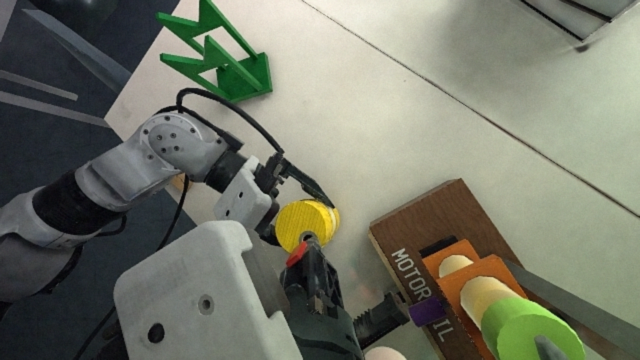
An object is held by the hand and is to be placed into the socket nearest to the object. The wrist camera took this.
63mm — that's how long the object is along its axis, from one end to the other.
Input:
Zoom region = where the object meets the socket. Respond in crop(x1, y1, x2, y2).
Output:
crop(270, 190, 370, 290)
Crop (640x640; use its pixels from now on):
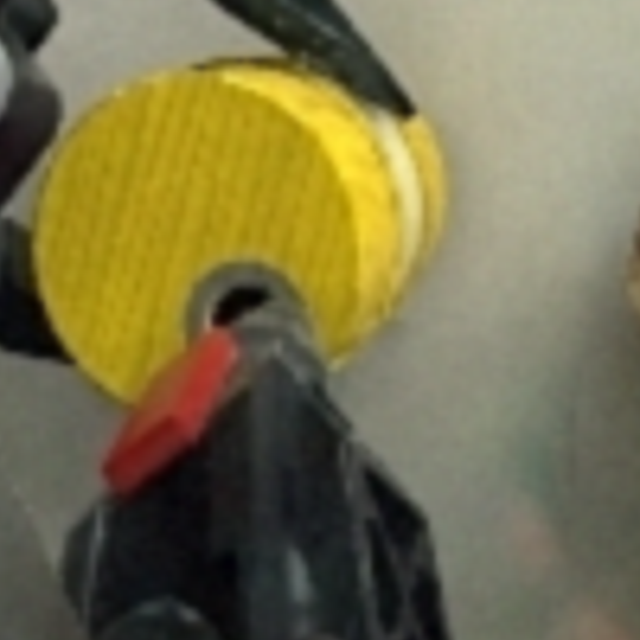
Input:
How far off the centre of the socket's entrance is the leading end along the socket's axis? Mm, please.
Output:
Can't tell exactly from this far: about 0 to 24 mm. A closer look would settle it.
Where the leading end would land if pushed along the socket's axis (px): [291, 321]
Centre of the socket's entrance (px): [246, 326]
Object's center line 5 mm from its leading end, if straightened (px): [277, 332]
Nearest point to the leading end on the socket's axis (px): [240, 331]
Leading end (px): [285, 325]
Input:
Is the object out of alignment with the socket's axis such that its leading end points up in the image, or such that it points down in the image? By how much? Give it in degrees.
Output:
Unclear from this view: probably between 27° up and 21° down. I'd look again from closer, or from another side.
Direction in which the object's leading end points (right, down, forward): [0.12, -0.12, 0.99]
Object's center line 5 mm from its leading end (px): [281, 337]
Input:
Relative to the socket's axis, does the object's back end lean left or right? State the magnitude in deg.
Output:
Unclear from this view: somewhere between 14° left and 36° right. I'd look again from closer, or from another side.
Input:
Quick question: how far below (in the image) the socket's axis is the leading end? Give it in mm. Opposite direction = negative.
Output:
-1.3
